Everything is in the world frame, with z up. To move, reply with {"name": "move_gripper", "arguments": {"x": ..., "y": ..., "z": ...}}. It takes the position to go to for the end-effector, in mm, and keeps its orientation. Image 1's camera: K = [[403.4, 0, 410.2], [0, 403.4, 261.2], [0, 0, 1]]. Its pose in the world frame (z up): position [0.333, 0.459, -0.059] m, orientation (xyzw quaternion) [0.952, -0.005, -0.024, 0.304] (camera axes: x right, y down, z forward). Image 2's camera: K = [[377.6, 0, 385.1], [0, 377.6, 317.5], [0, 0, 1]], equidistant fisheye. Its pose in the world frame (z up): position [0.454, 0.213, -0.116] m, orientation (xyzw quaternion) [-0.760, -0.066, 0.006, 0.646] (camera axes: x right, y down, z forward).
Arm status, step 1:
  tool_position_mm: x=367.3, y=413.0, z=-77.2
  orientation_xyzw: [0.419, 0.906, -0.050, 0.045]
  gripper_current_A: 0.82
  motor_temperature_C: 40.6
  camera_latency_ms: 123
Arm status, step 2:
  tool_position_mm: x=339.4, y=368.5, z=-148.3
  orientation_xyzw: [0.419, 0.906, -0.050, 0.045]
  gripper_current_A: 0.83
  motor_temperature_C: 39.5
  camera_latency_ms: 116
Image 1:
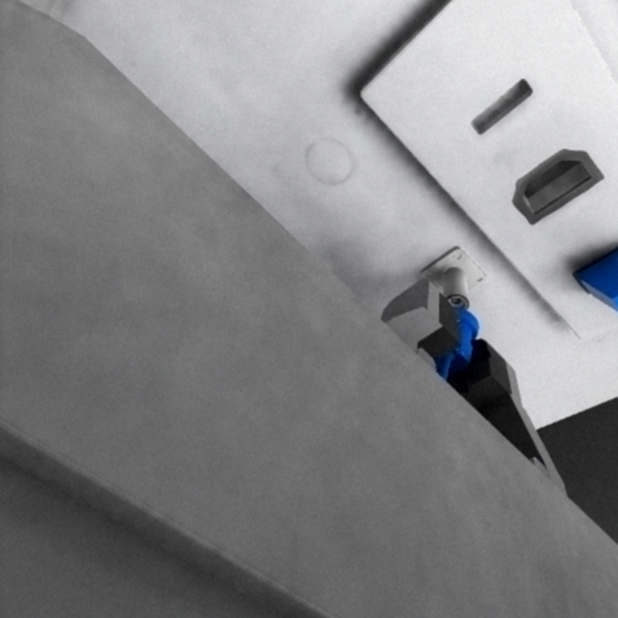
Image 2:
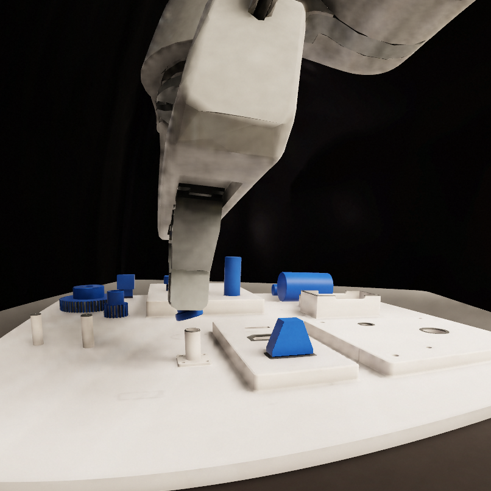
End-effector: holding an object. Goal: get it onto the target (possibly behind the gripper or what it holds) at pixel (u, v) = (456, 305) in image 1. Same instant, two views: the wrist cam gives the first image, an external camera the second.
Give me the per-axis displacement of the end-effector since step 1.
x=-27.9, y=-44.5, z=-71.1

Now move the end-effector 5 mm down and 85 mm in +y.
{"name": "move_gripper", "arguments": {"x": 339.4, "y": 453.5, "z": -153.3}}

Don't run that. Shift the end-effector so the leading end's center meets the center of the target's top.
{"name": "move_gripper", "arguments": {"x": 339.7, "y": 370.0, "z": -154.6}}
